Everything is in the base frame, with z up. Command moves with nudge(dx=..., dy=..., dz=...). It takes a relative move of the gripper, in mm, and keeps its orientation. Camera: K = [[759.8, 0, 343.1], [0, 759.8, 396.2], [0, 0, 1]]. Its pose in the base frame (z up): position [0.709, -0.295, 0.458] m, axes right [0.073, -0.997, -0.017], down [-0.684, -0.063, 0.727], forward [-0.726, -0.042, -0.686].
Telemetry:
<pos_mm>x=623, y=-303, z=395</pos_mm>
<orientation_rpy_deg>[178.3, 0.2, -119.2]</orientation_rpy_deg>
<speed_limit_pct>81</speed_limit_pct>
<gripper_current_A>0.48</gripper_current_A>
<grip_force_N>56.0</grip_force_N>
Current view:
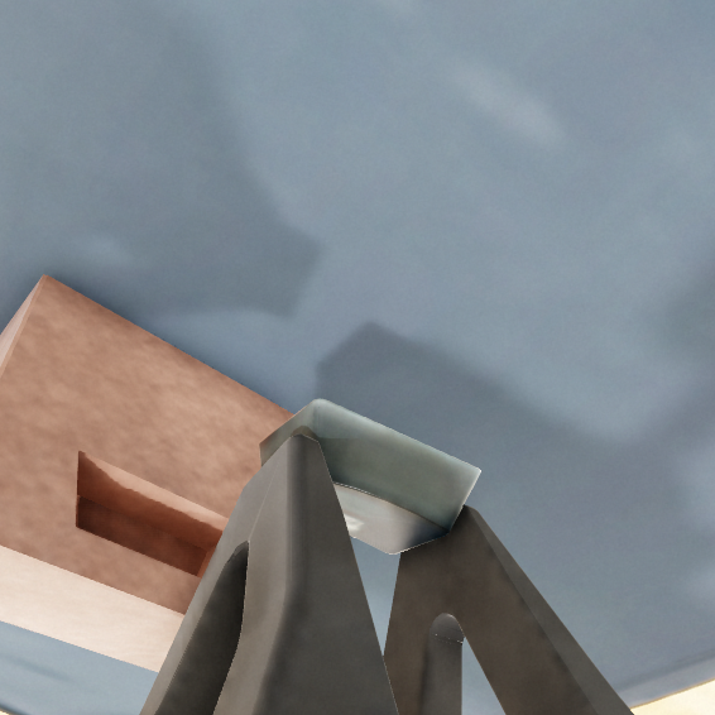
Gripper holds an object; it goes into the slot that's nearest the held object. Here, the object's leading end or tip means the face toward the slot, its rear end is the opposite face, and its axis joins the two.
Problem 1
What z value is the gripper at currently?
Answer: 395 mm
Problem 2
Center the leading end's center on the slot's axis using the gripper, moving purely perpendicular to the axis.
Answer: nudge(dx=10, dy=13, dz=-1)
